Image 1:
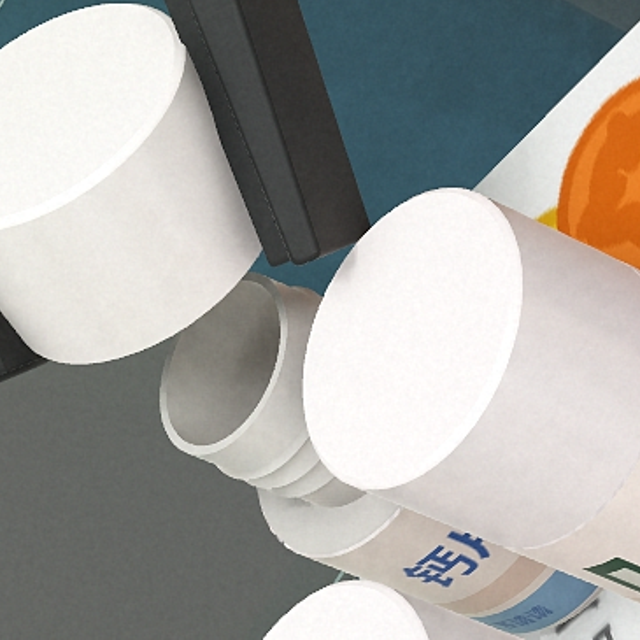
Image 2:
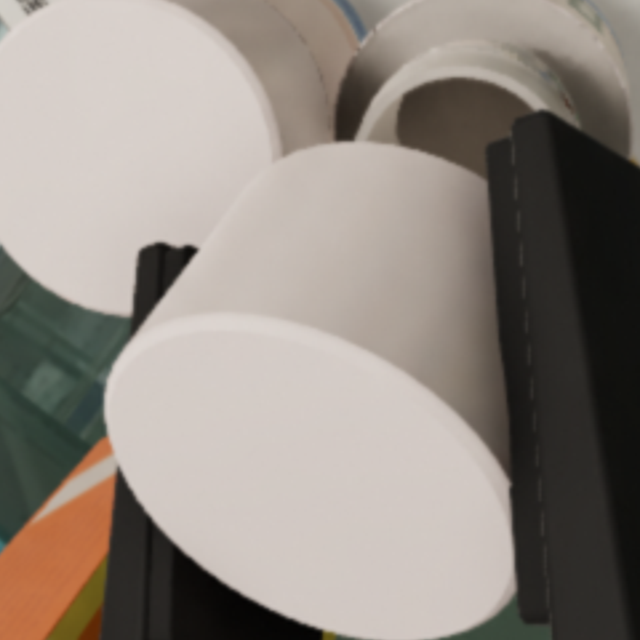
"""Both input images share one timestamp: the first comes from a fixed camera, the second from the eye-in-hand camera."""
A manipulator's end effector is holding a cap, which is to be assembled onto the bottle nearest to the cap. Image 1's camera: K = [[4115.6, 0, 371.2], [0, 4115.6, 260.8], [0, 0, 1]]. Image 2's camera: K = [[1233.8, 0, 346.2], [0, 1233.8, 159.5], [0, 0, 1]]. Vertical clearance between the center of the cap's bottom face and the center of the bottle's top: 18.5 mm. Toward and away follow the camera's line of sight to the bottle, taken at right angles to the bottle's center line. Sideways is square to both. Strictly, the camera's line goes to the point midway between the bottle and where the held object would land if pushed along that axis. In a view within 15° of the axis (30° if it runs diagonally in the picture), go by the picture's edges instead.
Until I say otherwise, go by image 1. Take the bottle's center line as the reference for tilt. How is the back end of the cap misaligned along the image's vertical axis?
Tilted up
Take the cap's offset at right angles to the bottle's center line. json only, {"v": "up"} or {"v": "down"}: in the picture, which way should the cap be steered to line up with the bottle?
{"v": "down"}
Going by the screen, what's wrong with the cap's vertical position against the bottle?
It's high
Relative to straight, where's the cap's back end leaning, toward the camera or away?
It's leaning toward the camera.
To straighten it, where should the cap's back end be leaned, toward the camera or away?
It should be leaned away from the camera.
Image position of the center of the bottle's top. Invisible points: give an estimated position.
(222, 362)
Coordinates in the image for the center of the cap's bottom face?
(147, 250)
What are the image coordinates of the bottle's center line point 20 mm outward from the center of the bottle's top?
(107, 314)
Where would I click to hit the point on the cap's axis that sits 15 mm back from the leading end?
(90, 172)
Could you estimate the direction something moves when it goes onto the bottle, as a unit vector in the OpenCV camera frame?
[0.73, 0.33, 0.59]
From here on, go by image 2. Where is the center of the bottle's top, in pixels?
(460, 177)
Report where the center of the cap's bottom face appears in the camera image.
(402, 303)
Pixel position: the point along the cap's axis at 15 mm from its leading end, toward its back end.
(349, 404)
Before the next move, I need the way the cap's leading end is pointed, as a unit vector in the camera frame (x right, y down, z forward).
[0.37, -0.55, 0.75]
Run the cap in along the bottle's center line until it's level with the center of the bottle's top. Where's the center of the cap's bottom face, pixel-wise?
(426, 250)
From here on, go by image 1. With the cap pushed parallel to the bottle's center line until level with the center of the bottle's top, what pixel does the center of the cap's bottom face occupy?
(253, 296)
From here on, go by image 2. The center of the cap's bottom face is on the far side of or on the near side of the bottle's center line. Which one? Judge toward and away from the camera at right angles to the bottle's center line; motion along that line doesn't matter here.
far side
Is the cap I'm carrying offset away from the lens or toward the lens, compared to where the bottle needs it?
It's offset away from the lens.
